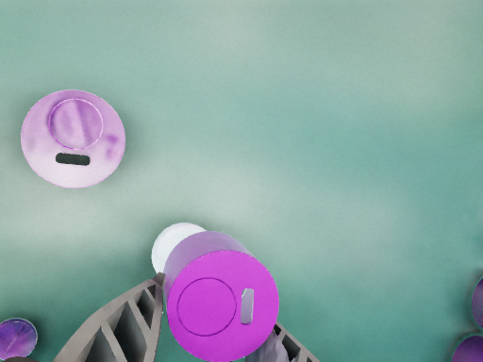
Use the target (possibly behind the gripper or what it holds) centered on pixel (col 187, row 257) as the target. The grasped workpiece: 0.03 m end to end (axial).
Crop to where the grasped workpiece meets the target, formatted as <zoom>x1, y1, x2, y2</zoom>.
<zoom>90, 180, 270, 360</zoom>
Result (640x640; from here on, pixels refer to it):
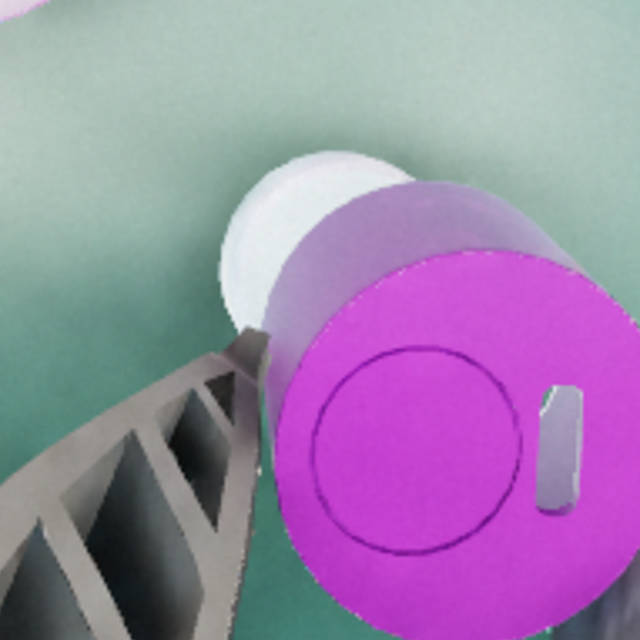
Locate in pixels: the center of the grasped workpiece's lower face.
[422, 338]
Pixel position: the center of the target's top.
[348, 275]
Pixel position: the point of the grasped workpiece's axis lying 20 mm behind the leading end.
[456, 407]
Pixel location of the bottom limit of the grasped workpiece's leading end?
[422, 496]
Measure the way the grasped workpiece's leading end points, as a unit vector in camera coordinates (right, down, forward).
[-0.20, -0.05, 0.98]
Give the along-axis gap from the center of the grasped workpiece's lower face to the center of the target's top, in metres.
0.0230
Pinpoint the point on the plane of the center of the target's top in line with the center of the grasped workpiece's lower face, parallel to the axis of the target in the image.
[361, 289]
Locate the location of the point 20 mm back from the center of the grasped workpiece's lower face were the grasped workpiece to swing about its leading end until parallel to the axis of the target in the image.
[493, 396]
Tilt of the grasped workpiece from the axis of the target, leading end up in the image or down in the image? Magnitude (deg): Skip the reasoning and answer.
2° up
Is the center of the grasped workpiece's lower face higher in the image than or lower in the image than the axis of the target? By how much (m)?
0.0014 m lower
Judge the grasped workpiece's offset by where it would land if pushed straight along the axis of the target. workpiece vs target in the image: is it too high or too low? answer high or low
low
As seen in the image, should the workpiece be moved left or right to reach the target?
Left
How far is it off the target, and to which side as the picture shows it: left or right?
1.2 mm to the right
